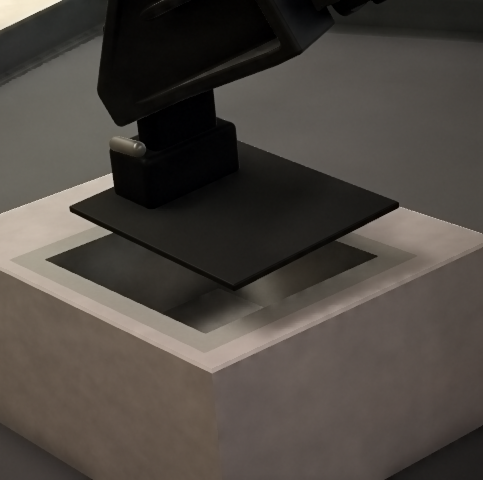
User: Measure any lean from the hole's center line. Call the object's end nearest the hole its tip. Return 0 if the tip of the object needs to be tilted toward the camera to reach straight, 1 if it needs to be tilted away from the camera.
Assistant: 0
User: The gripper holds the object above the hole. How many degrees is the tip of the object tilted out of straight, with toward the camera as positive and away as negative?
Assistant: -4°
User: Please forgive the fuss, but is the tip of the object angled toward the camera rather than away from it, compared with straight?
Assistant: No
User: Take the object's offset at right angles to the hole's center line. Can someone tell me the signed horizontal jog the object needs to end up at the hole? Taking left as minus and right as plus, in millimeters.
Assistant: -7.7 mm
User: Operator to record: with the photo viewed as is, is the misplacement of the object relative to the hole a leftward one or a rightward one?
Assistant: Rightward
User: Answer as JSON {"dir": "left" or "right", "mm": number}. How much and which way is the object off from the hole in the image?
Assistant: {"dir": "right", "mm": 7.7}
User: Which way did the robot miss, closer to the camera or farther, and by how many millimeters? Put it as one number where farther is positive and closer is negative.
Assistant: -2.7 mm
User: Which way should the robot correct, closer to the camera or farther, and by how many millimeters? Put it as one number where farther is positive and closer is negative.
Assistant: +2.7 mm
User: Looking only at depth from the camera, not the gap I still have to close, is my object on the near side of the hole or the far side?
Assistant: It's on the near side.
